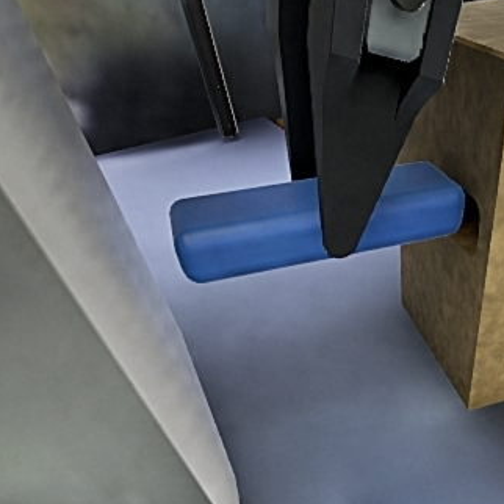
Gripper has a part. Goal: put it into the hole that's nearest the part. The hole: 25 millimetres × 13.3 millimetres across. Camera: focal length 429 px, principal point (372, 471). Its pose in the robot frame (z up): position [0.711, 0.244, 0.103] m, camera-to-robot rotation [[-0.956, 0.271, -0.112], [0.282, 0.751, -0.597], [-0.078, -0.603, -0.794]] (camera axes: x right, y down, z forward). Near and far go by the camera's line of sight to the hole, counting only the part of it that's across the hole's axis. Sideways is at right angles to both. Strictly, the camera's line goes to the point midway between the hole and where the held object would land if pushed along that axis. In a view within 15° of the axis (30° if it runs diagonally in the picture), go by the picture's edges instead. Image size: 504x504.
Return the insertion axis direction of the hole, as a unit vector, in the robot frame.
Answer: [-1.00, 0.00, 0.00]

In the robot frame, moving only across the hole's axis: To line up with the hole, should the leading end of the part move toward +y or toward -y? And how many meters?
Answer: +y, 0.0030 m

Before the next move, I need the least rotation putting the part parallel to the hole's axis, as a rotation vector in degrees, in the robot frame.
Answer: [0, 3, -4]

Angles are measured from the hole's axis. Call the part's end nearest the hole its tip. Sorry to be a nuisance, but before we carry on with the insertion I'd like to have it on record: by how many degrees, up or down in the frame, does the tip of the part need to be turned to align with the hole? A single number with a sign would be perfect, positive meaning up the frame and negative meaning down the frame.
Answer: +1.6°

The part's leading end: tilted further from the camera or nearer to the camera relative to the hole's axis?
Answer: further

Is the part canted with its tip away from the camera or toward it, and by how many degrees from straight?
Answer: Tip away from the camera, 5.1°

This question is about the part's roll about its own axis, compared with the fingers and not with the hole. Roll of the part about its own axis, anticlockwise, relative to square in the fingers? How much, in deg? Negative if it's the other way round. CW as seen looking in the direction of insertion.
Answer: -0.8

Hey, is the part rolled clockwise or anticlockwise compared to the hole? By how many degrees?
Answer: clockwise, 1.1°

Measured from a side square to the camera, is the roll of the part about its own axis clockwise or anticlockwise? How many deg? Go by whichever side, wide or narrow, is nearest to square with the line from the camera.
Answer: clockwise, 22.4°

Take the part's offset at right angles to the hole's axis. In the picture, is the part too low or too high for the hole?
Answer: It's too high in the picture.

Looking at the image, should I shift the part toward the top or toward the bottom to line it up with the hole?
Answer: Shift it toward the bottom of the image.
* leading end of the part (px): (448, 195)
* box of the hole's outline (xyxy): [439, 175, 479, 256]
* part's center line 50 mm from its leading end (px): (254, 229)
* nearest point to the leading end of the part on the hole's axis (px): (452, 216)
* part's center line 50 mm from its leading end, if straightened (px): (256, 236)
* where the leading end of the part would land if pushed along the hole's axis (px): (454, 194)
